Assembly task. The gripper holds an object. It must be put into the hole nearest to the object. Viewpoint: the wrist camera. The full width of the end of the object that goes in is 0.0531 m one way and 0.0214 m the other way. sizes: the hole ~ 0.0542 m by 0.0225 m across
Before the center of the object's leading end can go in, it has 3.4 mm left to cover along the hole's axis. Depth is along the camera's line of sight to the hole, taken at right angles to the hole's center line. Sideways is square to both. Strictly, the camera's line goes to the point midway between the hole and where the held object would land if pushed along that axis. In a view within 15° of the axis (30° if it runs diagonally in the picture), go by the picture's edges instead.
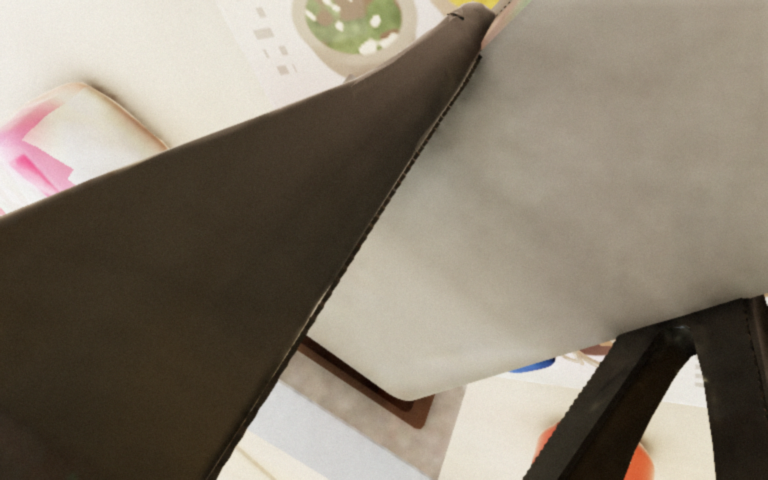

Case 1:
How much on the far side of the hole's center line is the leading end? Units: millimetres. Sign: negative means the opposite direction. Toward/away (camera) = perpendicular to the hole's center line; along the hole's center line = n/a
-2.3

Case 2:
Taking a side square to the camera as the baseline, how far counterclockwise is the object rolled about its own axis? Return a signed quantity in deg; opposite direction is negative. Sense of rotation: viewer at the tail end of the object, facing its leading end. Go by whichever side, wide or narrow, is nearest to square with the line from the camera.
25

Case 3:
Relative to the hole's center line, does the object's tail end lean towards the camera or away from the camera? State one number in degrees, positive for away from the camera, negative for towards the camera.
-1

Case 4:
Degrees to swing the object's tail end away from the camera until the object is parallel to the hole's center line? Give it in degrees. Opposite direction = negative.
1

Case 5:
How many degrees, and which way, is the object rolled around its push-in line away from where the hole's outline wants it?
2° clockwise.

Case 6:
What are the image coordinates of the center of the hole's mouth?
[347, 327]

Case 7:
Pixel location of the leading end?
[341, 318]

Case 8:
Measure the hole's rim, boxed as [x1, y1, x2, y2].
[243, 239, 434, 415]

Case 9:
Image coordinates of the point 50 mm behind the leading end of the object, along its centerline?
[452, 246]

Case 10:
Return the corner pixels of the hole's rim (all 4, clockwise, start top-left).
[285, 239], [434, 347], [409, 415], [243, 304]

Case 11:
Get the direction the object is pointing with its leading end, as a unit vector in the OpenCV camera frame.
[-0.50, 0.39, 0.77]

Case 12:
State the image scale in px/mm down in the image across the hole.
3.7

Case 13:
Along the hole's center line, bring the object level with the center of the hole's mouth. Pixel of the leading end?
[335, 321]
